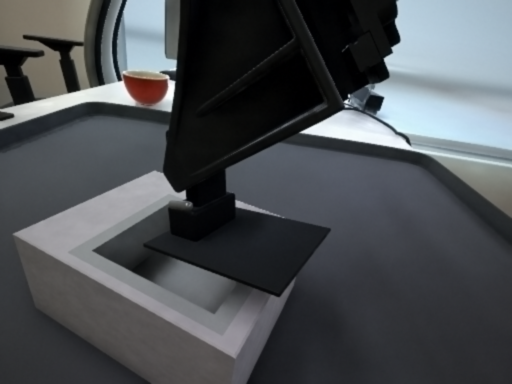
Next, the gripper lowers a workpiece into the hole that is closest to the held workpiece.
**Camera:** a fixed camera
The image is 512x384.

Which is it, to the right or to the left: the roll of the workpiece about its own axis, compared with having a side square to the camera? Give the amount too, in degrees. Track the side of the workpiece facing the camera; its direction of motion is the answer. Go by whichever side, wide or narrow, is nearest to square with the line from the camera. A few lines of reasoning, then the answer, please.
Across its bottom, its midline runs from [187, 223] to [310, 258]
Square to the camera, that would run from [168, 241] to [312, 236]
So it's rolled about 34° to the left
Answer: Left, 34°
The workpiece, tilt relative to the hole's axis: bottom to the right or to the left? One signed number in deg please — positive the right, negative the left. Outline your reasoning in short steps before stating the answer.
Bottom at [241, 238]
30 mm back along its center line: [240, 180]
If it were straight, that would be at [249, 185]
The difference has a component of 8.3 px to the left
At about 2.2 px/mm, that's 8.3 / 2.2 = 3.8 mm
Its rear end leans asin(3.8 / 30) = 7° that way, so its bottom points to the right
Answer: 7
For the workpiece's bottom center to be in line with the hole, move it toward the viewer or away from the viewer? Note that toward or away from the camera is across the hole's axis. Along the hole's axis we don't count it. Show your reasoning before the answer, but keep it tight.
Bottom at [241, 238], hole at [188, 244]
Gap along the axis ≈ 18.3 mm
Pushed straight in, it lands at [237, 266]
Its miss has a component of 19.2 px toward the viewer
Scale that way ≈ 1.25 px/mm
Offset = 19.2 / 1.25 = 15.4 mm
Answer: Away
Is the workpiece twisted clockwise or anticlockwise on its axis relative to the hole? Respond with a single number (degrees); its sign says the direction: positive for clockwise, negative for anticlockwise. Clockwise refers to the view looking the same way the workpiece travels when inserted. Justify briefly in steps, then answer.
Across its bottom, its midline runs from [187, 223] to [310, 258]
Matched to the hole, that would run from [183, 226] to [312, 254]
So it's rolled about 6° clockwise
Answer: 6
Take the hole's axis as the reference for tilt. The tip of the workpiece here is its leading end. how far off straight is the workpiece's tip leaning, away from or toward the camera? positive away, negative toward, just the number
-10°
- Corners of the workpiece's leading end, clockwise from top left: [143, 247], [220, 206], [330, 231], [279, 298]
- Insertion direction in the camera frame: [-0.14, 0.87, 0.47]
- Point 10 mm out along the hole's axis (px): [188, 230]
